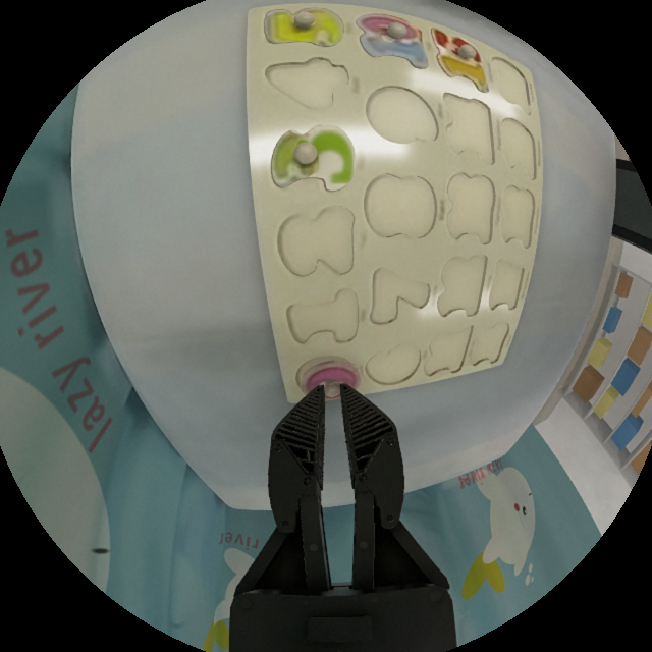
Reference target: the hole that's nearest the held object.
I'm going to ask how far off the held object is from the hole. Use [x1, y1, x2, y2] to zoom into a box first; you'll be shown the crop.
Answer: [270, 300, 390, 420]
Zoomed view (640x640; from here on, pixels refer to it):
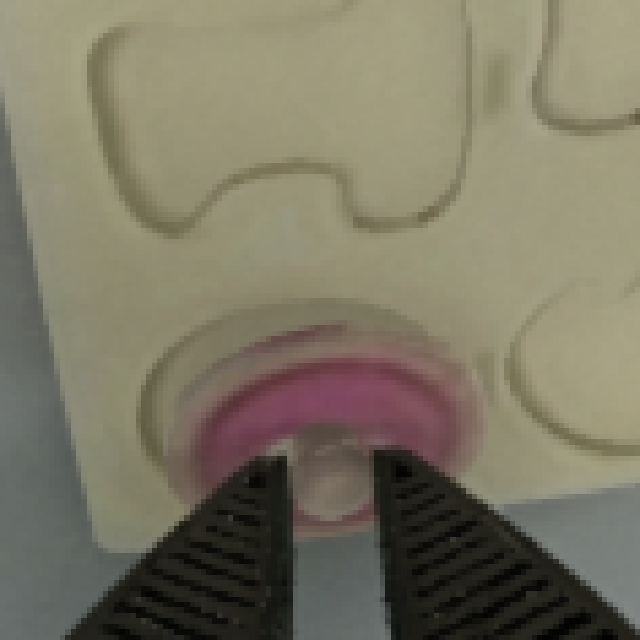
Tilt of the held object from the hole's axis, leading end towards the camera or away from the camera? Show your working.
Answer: Leading end at (326, 434)
10 mm back along its center line: (338, 487)
If it were straight, that would be at (336, 484)
The difference has a component of 3.0 px away from the camera
At about 5.21 px/mm, that's 3.0 / 5.21 = 0.6 mm
Its back end leans asin(0.6 / 10) = 3° that way, so its leading end points towards the camera
Answer: Towards
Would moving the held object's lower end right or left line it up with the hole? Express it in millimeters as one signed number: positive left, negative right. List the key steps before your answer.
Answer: Leading end at (326, 434), hole at (298, 412)
Gap along the axis ≈ 5.3 mm
Pushed straight in, it lands at (321, 408)
Its miss has a component of 23.5 px right
Scale that way ≈ 7.1 px/mm
Offset = 23.5 / 7.1 = 3.3 mm
Answer: 3.3
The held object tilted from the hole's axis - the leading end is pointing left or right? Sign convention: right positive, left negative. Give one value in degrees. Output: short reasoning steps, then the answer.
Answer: Leading end at (326, 434)
10 mm back along its center line: (338, 487)
If it were straight, that would be at (336, 484)
The difference has a component of 1.6 px right
At about 7.59 px/mm, that's 1.6 / 7.59 = 0.2 mm
Its back end leans asin(0.2 / 10) = 1° that way, so its leading end points left
Answer: -1
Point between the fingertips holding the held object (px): (330, 467)
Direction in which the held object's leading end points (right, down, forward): [-0.15, -0.54, 0.83]
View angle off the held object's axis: 47 degrees
